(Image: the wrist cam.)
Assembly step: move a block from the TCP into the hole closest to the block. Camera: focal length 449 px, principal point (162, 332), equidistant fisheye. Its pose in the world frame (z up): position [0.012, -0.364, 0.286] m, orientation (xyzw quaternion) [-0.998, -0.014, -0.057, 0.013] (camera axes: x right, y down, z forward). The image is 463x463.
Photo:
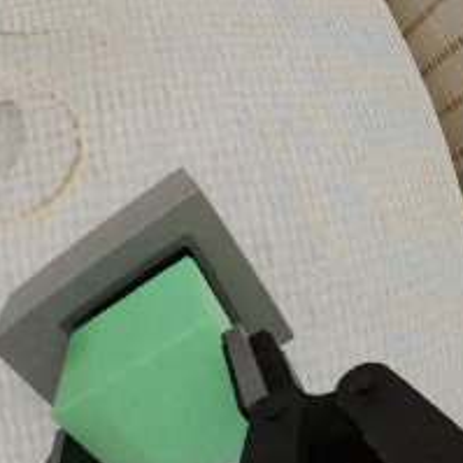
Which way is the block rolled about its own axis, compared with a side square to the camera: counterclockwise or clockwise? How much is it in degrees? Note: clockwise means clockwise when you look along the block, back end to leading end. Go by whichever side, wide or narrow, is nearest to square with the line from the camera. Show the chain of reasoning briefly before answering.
Across its leading end, its midline runs from (110, 377) to (226, 306)
Square to the camera, that would run from (95, 348) to (236, 338)
So it's rolled about 32° counterclockwise
=> 32 degrees counterclockwise
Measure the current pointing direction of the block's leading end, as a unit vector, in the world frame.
[0.05, 0.52, -0.85]
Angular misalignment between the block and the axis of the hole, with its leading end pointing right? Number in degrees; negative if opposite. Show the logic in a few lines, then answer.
Leading end at (166, 343)
50 mm back along its center line: (171, 428)
If it were straight, that would be at (180, 427)
The difference has a component of 8.8 px left
At about 3.27 px/mm, that's 8.8 / 3.27 = 2.7 mm
Its back end leans asin(2.7 / 50) = 3° that way, so its leading end points right
=> 3
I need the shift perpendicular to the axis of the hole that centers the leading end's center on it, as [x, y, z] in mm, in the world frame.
[-0.2, -0.2, -0.1]
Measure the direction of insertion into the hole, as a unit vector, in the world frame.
[0.00, 0.52, -0.86]
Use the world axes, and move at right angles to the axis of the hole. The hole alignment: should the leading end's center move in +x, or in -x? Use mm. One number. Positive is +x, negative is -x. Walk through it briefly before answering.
Move right ≈ -0.2 mm, along [0.97, 0.20, 0.12]
Move away from the camera ≈ 0.2 mm, along [0.23, -0.83, -0.50]
x: -0.2 × 0.97 + 0.2 × 0.23 = -0.1 mm
=> -0.1
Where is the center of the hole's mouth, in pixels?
(163, 333)
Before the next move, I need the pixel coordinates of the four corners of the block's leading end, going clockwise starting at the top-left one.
(69, 334), (188, 253), (258, 352), (147, 416)
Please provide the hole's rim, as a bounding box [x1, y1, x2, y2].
[68, 244, 252, 406]
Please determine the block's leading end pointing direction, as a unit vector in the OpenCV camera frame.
[-0.03, -0.50, 0.87]
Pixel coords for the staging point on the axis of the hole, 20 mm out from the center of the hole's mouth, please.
(168, 359)
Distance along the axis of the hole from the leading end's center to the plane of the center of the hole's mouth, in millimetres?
8.6 mm
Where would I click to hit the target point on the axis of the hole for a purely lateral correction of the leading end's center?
(165, 343)
